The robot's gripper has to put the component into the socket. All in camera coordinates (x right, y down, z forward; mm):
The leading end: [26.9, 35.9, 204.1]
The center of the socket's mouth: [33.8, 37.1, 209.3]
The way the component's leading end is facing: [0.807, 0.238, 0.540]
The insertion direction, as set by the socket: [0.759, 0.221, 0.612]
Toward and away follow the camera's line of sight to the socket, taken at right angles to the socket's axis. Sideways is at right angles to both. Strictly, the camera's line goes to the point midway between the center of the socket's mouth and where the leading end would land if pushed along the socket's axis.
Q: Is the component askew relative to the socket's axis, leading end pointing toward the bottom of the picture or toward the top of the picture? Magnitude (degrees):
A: down, 1°

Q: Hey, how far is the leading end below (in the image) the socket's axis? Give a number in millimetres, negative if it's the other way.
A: 1

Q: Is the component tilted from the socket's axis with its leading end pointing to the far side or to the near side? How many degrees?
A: near side, 5°
